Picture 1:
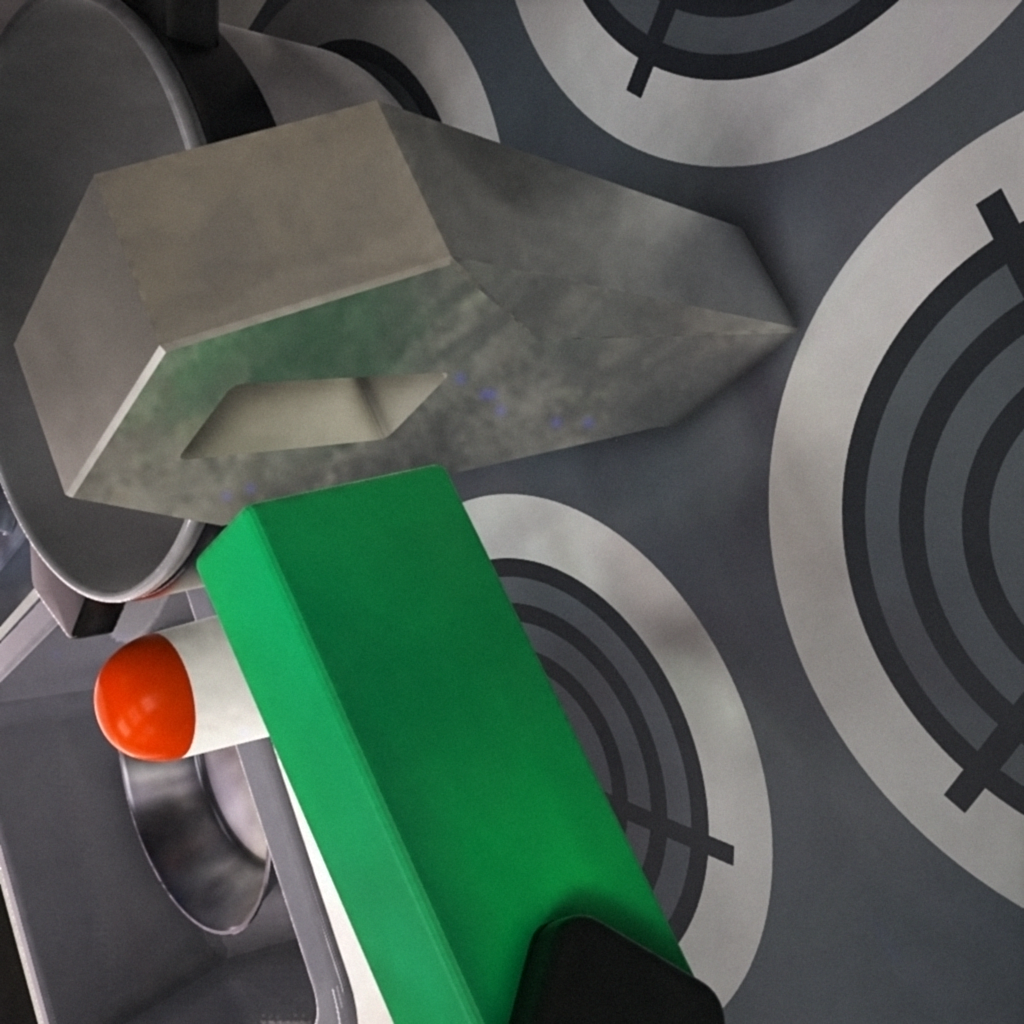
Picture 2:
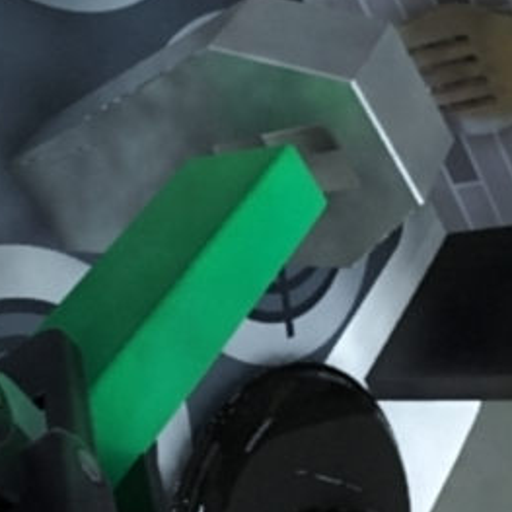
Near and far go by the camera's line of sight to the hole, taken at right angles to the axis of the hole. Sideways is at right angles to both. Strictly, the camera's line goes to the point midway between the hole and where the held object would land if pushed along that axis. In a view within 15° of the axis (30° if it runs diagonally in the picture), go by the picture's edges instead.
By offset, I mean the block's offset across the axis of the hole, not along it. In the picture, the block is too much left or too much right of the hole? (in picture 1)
Too much left
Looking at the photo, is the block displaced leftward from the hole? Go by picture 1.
Yes
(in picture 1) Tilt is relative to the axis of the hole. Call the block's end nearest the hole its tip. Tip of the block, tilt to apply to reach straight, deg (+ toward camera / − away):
-3°
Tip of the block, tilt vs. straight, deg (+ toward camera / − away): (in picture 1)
3°
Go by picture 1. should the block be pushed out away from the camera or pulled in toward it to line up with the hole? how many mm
pulled in toward the camera, 2.7 mm
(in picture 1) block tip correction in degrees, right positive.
2
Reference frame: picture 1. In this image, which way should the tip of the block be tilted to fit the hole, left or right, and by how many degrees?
Right, 2 degrees
